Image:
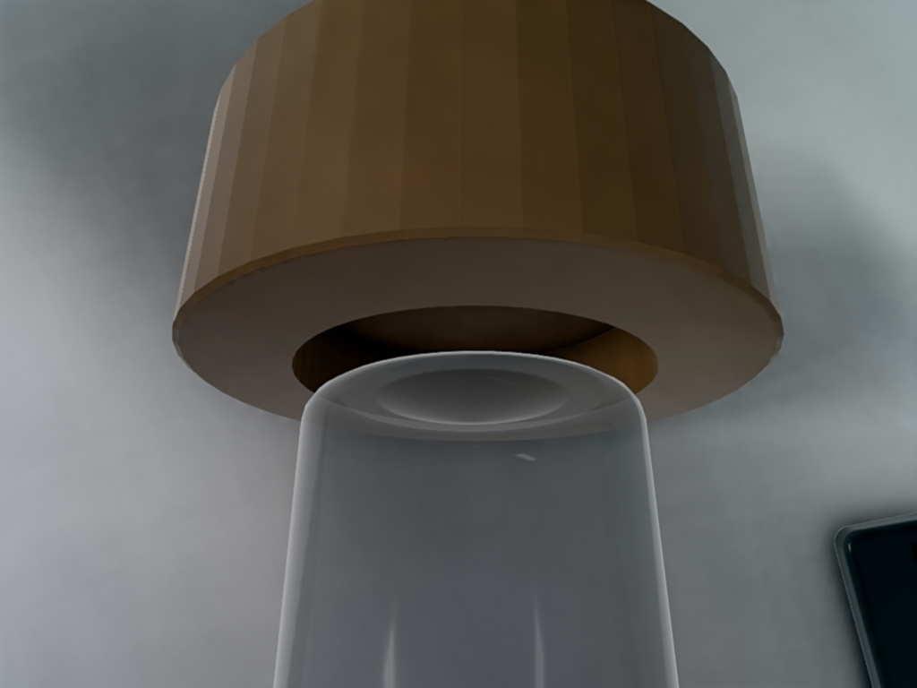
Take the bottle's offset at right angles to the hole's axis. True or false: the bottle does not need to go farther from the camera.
True

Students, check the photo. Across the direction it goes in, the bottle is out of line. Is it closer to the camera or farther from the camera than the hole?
Farther
